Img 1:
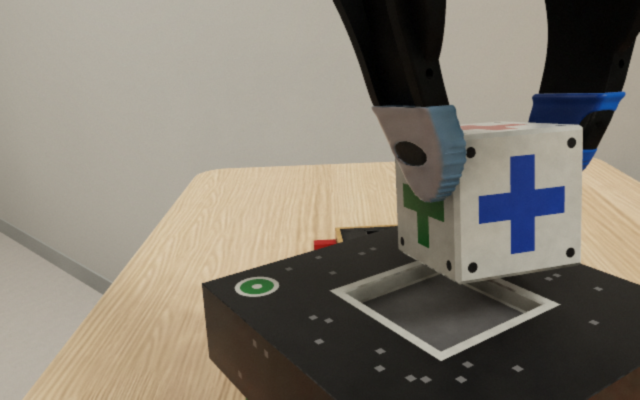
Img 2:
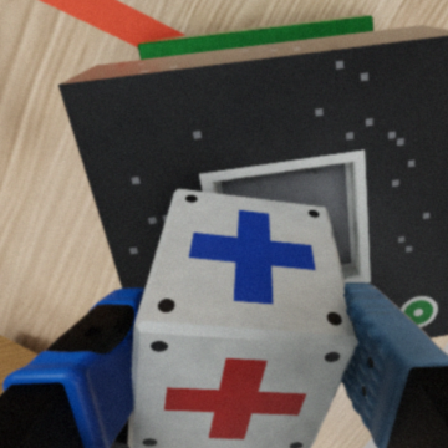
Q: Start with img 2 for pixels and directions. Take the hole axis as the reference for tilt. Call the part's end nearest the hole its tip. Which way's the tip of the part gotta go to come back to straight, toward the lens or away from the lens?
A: Away

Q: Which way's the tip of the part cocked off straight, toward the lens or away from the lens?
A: Toward

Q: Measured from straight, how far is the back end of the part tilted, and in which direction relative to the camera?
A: 8°, away from the camera

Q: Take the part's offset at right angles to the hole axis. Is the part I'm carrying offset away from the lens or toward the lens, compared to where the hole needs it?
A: It's offset toward the lens.

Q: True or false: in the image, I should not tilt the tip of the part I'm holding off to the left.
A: False

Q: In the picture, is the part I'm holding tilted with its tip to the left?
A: No

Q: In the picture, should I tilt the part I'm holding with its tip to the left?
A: Yes

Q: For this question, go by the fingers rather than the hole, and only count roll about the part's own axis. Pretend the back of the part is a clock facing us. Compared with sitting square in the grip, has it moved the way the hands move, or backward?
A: It has moved the way the hands move, 9°.

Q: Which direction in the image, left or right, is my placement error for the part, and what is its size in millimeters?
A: Left, 18.2 mm

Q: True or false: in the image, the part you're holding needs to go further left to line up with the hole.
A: False

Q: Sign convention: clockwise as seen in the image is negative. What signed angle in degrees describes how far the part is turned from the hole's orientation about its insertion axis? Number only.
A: -17
